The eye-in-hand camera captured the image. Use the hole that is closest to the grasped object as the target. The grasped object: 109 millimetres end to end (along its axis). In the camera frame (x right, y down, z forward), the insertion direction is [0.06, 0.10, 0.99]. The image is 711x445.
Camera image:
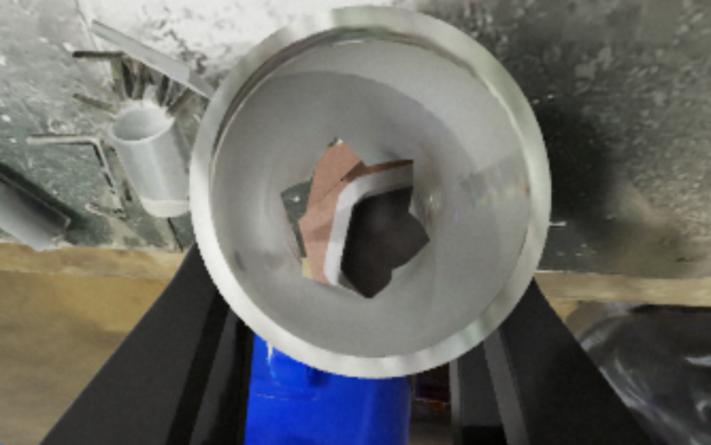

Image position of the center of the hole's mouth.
[410, 252]
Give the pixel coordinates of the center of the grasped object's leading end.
[351, 225]
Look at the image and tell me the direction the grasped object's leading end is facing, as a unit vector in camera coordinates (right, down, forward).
[0.08, 0.05, 1.00]
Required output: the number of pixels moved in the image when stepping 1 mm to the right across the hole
3.4
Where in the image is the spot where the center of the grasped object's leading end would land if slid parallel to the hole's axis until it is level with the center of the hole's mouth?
[350, 227]
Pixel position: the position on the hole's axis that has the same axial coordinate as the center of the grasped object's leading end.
[412, 251]
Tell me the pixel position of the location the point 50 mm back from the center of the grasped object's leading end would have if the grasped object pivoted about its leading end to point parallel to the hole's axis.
[358, 203]
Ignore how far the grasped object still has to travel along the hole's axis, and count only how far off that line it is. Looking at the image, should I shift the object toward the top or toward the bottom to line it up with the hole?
Shift it toward the bottom of the image.
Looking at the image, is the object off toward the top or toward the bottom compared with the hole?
It's off toward the top of the image.
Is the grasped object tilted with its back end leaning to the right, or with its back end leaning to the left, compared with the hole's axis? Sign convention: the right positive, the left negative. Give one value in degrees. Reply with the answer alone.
-1
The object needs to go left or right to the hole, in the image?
Right
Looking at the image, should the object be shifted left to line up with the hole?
No
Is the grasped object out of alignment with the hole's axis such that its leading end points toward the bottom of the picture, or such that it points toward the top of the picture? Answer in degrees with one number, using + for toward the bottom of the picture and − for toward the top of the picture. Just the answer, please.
-3
